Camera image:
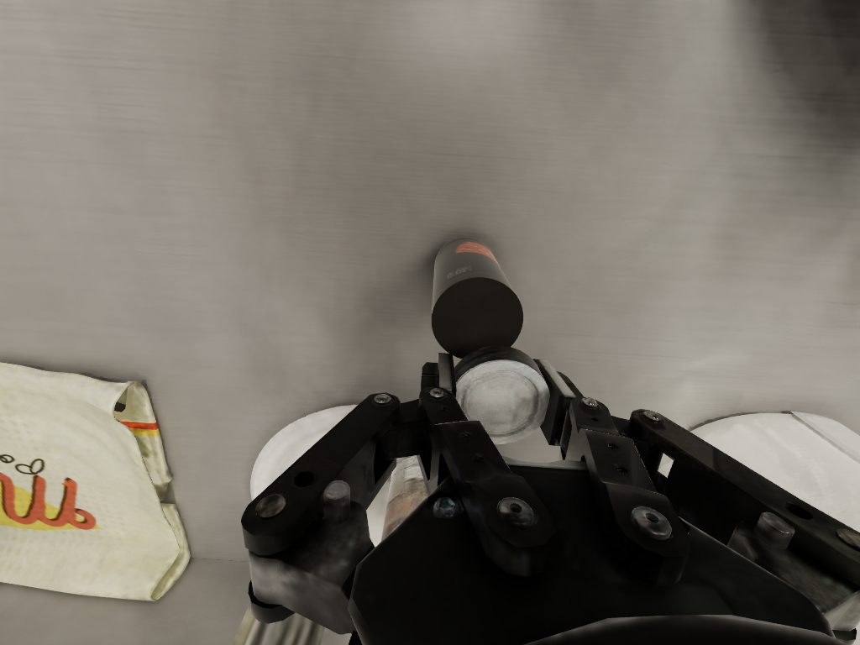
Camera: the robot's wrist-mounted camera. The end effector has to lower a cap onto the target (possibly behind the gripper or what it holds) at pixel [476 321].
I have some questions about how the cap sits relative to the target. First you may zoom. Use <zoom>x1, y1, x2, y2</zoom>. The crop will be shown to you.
<zoom>340, 200, 630, 490</zoom>
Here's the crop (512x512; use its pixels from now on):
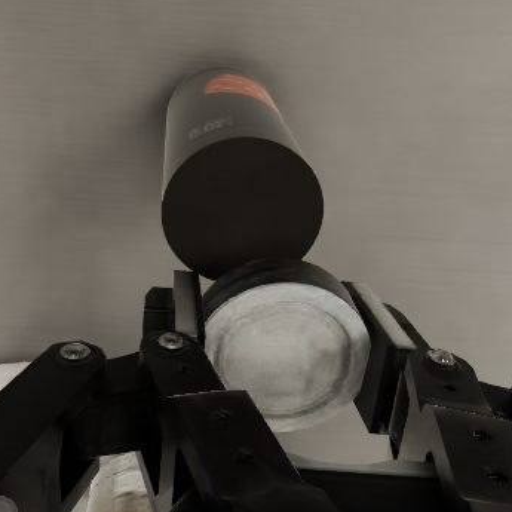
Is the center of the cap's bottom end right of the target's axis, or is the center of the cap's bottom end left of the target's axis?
right
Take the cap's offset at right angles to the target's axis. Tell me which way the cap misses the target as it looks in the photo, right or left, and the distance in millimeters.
Right, 1.1 millimeters
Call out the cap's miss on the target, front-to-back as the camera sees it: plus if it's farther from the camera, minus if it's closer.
+26.5 mm
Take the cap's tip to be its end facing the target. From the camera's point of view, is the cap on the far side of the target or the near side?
The far side
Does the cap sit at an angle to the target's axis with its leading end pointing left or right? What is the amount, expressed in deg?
left, 0.7°
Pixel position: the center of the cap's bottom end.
(273, 330)
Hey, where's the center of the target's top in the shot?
(241, 214)
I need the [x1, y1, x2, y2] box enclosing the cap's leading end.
[191, 257, 356, 396]
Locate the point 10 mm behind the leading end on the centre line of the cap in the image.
(280, 355)
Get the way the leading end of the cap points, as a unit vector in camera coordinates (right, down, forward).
[0.02, -0.39, 0.92]
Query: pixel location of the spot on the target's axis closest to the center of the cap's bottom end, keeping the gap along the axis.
(247, 238)
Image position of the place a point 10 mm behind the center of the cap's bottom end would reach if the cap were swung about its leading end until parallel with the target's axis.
(279, 356)
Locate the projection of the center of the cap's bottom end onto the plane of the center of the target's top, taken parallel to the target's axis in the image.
(266, 302)
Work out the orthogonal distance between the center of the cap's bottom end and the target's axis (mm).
26.6 mm
